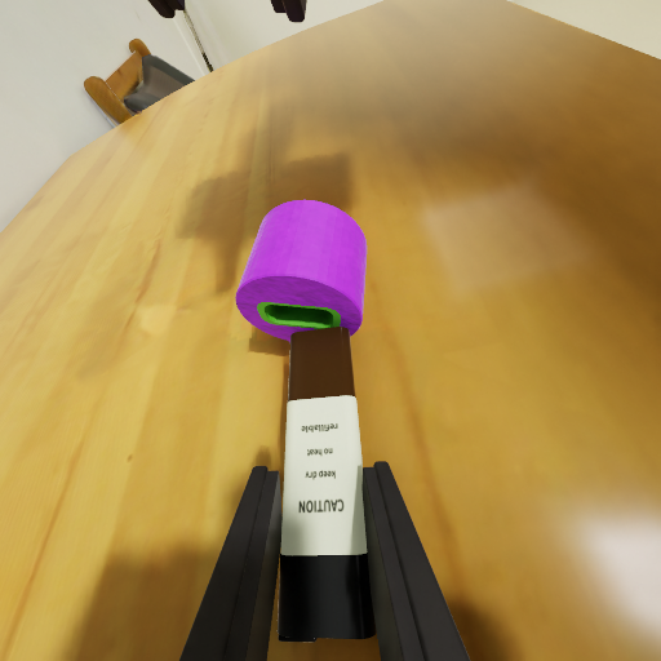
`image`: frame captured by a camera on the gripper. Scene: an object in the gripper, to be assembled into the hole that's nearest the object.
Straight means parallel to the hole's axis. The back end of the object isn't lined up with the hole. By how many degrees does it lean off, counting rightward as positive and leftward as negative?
+8.6°
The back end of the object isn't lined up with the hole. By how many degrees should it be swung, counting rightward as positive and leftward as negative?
-8.6°
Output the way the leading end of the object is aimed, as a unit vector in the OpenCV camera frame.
[-0.04, -0.86, 0.51]
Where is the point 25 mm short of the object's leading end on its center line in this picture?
x=321, y=396
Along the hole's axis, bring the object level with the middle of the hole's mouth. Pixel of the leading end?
x=321, y=328
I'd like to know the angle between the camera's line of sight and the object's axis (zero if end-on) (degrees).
60.6
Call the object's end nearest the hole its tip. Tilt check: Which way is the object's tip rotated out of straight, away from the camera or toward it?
The tip is rotated 3.5° away from the camera.
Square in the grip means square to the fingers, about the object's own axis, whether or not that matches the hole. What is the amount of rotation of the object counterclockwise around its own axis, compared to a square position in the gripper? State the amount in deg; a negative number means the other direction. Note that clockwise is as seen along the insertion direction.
11.8
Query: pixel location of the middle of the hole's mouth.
x=299, y=316
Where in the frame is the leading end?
x=320, y=335
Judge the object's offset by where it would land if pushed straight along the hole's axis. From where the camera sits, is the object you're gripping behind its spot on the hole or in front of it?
Behind
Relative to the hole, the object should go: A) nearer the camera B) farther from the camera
A
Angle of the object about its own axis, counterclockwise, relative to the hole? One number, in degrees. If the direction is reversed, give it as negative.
9.8
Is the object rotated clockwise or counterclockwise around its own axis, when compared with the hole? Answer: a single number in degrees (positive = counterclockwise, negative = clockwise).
9.8
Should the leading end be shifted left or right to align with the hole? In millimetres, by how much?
10 mm left
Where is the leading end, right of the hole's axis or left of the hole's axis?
Right
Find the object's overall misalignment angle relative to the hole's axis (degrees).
9.2
